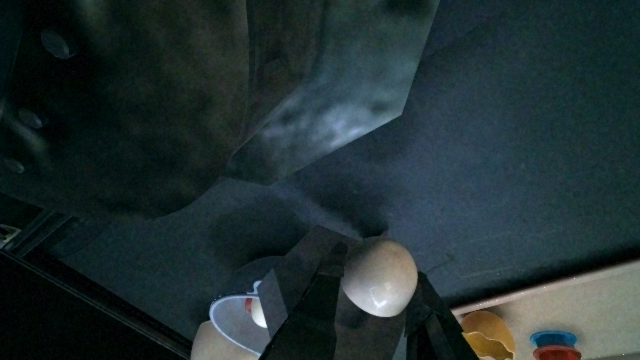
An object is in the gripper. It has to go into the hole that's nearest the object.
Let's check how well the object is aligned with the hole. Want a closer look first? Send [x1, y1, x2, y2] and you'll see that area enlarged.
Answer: [240, 170, 430, 360]
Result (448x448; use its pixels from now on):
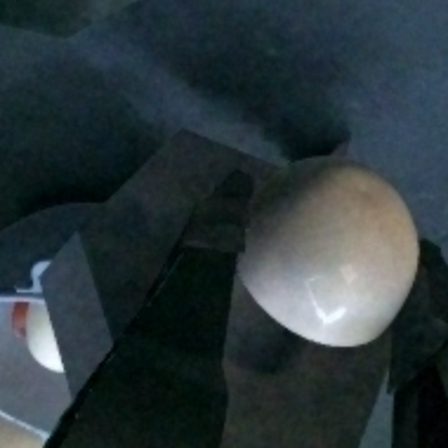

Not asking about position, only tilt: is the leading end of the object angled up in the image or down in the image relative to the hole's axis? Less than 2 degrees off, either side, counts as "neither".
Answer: Down

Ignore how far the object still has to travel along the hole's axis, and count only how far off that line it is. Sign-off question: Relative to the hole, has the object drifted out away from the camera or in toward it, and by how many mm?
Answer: Out away from the camera, 3 mm

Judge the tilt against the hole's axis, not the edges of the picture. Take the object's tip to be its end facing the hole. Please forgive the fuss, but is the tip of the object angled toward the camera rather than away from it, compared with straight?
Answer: No

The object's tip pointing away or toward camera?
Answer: away
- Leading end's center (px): (313, 264)
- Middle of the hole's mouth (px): (251, 286)
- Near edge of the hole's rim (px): (194, 327)
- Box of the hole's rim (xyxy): [178, 211, 319, 374]
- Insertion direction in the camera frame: [-0.46, 0.62, 0.63]
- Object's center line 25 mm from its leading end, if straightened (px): (384, 214)
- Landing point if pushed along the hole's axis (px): (268, 297)
